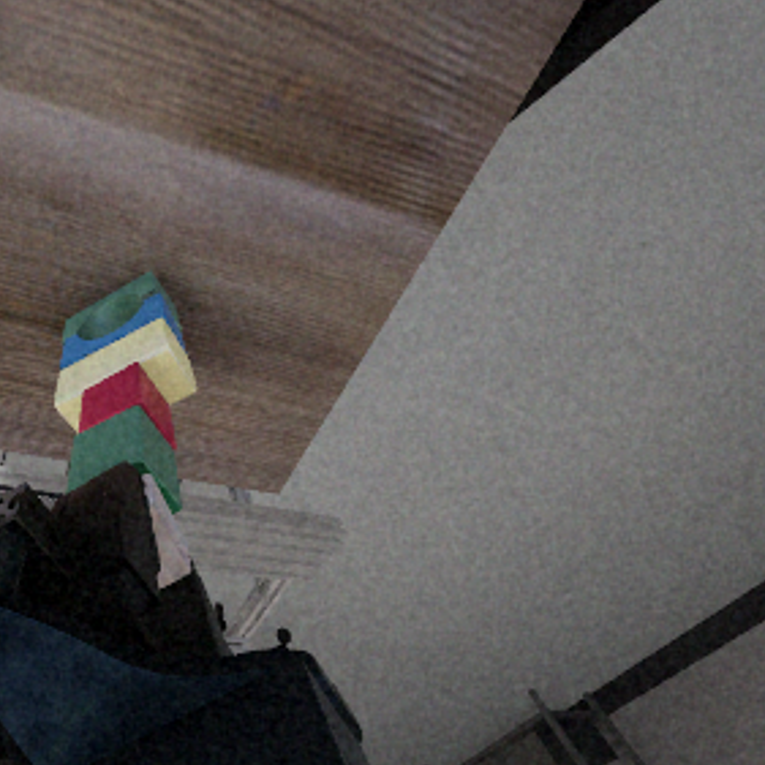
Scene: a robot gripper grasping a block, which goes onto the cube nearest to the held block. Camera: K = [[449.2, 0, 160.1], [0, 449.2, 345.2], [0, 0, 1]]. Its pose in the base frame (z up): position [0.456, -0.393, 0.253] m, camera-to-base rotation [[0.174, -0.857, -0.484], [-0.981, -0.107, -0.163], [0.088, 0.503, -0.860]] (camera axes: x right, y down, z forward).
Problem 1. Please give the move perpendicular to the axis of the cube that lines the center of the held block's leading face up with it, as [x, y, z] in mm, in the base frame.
[0.3, -0.2, 0.0]

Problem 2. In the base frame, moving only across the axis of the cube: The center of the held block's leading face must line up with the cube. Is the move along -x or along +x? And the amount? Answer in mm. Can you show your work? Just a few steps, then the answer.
Move right ≈ 0.3 mm, along [0.15, -0.99, 0.00]
Move to the far side ≈ -0.2 mm, along [-0.99, -0.15, 0.00]
x: 0.3 × 0.15 + -0.2 × -0.99 = 0.2 mm
Answer: 0.2 mm +x

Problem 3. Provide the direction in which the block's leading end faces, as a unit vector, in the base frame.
[-0.24, -0.03, -0.97]

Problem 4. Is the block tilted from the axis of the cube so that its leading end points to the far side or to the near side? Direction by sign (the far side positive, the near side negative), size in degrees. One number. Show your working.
If it were straight, the block would be seen about 52° from end-on
It's seen about 38° from end-on
Its back end leans 52 - 38 = 14° to the near side, so its leading end points to the far side
Answer: 14

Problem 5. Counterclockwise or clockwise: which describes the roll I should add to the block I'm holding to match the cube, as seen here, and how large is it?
Counterclockwise, 6°.

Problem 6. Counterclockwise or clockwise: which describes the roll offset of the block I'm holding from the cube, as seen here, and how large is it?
Clockwise, 6°.

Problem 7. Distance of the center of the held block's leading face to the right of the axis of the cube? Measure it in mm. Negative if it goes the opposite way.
-0.3

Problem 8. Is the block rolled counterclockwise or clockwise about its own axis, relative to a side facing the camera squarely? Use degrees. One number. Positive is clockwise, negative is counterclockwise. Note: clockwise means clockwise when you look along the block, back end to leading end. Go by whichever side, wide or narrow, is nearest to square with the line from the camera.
-24

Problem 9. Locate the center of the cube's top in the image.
(125, 503)

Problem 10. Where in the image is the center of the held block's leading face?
(125, 525)

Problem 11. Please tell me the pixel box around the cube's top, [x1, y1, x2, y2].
[62, 458, 185, 543]

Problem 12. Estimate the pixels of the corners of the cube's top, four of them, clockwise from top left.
(62, 496), (142, 458), (185, 511), (111, 543)

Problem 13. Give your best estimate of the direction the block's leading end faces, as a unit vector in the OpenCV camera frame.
[-0.10, -0.28, 0.95]

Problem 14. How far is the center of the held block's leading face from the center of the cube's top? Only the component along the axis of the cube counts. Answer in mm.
8.4 mm

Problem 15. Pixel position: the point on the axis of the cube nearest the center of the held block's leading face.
(126, 525)

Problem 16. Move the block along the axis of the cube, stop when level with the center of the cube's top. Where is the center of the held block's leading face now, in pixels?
(125, 504)
